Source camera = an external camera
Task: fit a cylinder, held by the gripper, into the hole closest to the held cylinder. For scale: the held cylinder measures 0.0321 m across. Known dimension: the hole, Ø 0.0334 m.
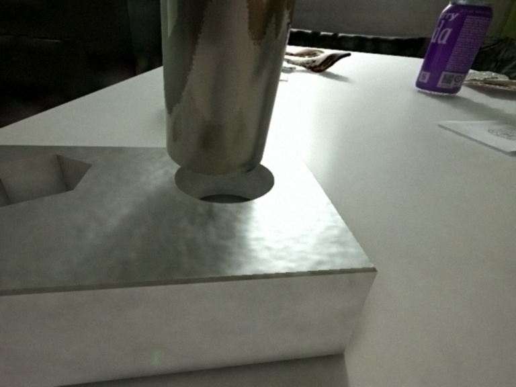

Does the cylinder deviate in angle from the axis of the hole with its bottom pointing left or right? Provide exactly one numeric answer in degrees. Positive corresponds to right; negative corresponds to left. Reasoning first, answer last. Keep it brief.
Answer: Bottom at (215, 149)
30 mm back along its center line: (224, 55)
If it were straight, that would be at (216, 50)
The difference has a component of 8.5 px right
At about 3.64 px/mm, that's 8.5 / 3.64 = 2.3 mm
Its back end leans asin(2.3 / 30) = 4° that way, so its bottom points left
Answer: -4
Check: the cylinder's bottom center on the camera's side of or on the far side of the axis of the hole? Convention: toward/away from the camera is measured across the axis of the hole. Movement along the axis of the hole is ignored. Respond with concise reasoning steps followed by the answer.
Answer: Bottom at (215, 149), hole at (225, 176)
Gap along the axis ≈ 7.5 mm
Pushed straight in, it lands at (215, 169)
Its miss has a component of 6.8 px away from the camera
Scale that way ≈ 1.34 px/mm
Offset = 6.8 / 1.34 = 5.1 mm
Answer: Far side
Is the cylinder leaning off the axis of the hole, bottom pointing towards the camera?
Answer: No
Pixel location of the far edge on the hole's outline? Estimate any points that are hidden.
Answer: (225, 155)
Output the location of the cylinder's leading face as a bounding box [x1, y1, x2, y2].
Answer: [166, 126, 262, 178]
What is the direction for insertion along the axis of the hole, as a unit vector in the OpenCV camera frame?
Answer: [-0.08, 0.85, 0.52]
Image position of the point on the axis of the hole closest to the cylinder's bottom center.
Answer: (226, 155)
